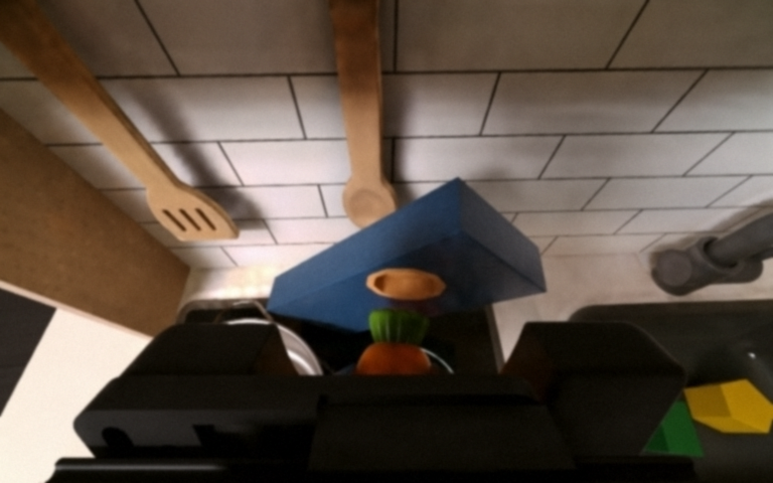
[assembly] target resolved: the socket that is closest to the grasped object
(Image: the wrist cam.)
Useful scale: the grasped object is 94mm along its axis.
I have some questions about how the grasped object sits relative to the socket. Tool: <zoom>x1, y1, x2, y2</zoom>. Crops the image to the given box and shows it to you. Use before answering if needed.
<zoom>320, 250, 470, 400</zoom>
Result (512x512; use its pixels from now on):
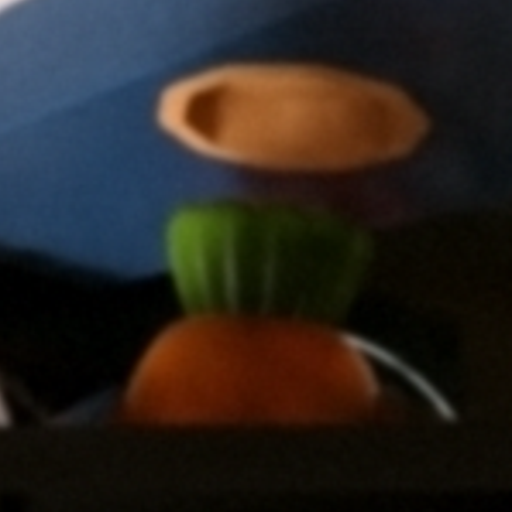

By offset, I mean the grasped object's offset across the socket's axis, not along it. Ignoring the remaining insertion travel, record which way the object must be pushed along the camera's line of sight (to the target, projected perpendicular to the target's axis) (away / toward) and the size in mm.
Toward, 7.2 mm

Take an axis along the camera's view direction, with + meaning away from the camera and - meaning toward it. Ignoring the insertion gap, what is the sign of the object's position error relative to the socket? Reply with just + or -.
+

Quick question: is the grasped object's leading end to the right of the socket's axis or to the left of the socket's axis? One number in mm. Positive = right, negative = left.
-2.3

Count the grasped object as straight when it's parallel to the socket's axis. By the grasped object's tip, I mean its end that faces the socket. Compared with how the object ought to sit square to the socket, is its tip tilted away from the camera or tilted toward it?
Toward it

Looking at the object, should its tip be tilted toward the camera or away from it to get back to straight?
away

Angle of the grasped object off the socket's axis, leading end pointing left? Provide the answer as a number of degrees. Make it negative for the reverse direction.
-1

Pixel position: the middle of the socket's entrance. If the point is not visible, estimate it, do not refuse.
(291, 123)

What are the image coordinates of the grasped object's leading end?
(271, 201)

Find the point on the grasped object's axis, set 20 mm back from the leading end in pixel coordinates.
(261, 336)

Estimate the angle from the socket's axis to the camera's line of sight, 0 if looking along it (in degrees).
67

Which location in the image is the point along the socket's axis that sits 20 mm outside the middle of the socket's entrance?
(284, 251)

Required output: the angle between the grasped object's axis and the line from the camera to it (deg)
77

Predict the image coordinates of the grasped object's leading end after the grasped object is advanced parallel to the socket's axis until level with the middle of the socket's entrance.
(275, 139)

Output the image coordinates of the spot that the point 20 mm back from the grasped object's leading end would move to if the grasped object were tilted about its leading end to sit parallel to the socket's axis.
(263, 334)

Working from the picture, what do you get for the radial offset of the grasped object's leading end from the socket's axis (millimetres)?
7.6
